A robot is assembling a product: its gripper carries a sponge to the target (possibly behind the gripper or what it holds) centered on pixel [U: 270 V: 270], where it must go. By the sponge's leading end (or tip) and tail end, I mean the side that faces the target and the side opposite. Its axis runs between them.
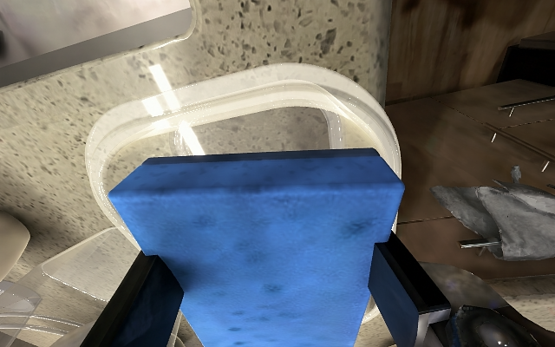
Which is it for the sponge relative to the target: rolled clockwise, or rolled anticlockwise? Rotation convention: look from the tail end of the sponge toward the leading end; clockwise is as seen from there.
clockwise
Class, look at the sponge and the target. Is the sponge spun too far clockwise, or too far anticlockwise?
clockwise
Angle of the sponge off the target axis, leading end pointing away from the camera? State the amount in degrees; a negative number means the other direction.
3
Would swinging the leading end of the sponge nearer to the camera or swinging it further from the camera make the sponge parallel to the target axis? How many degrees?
nearer, 3°
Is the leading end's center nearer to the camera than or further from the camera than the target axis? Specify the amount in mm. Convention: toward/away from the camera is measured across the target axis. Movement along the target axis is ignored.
nearer, 24.9 mm
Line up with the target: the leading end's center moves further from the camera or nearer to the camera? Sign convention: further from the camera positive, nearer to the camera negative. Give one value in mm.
24.9
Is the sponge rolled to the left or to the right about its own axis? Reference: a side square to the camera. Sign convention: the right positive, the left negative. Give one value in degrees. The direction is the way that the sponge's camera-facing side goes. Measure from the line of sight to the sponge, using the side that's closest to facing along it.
-7
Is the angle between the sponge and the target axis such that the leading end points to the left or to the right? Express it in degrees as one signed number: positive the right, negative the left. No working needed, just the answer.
0
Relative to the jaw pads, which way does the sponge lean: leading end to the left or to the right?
right
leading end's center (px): [271, 260]
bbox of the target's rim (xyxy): [101, 108, 388, 331]
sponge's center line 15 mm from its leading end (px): [269, 294]
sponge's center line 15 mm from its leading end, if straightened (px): [269, 294]
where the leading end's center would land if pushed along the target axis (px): [272, 242]
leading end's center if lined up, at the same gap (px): [269, 287]
